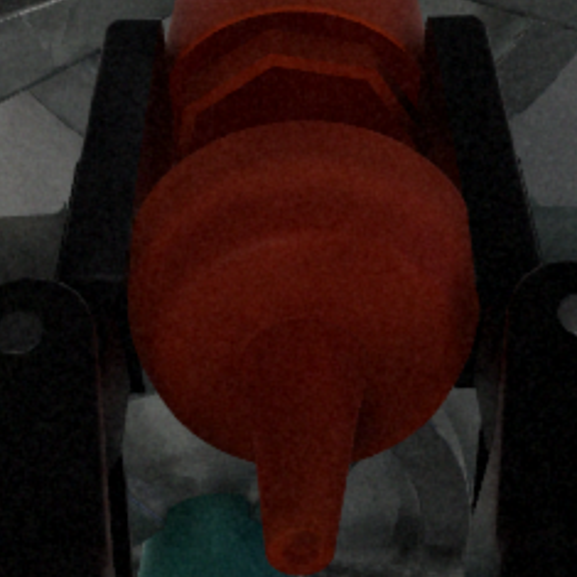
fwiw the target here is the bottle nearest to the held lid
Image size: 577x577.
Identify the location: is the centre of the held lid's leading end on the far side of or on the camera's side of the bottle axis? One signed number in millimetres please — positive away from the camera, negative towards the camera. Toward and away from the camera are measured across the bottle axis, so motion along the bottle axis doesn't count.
2.7

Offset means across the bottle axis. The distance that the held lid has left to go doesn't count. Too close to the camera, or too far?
Too far.

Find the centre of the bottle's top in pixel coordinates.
(298, 170)

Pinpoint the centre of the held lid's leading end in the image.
(304, 270)

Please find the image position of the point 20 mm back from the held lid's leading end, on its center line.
(311, 419)

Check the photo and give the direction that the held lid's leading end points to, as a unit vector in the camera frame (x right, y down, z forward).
[-0.04, -0.44, 0.90]

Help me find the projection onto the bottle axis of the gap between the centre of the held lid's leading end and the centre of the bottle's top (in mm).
14.6 mm

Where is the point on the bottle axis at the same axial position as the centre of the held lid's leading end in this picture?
(304, 248)

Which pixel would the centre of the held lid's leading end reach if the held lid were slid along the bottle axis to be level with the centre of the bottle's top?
(298, 190)
